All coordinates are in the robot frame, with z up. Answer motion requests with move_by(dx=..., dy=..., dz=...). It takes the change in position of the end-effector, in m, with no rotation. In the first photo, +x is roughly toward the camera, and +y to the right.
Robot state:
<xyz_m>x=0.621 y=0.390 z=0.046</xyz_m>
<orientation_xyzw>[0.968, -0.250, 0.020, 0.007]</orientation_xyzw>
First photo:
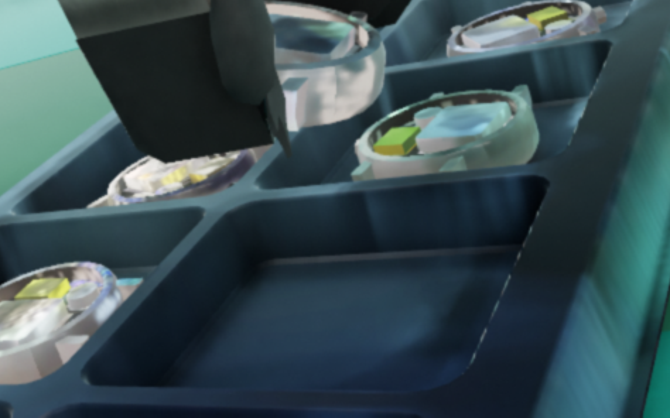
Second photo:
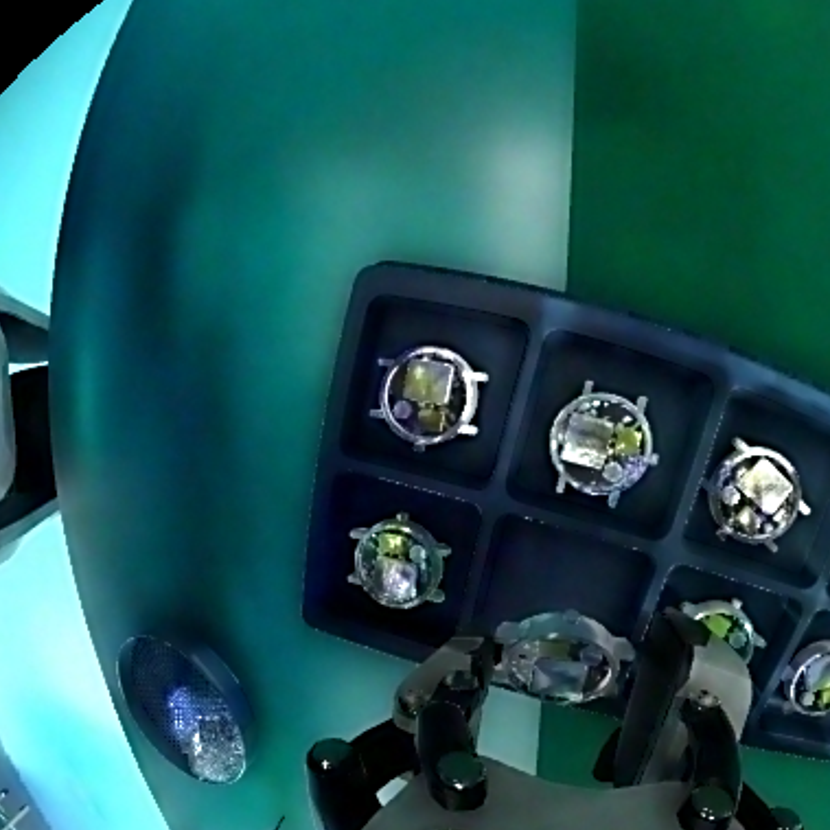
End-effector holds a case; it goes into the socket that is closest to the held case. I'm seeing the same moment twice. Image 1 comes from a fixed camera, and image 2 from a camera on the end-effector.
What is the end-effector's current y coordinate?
0.390
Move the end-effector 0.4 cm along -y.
move_by(dx=0.000, dy=-0.004, dz=0.000)
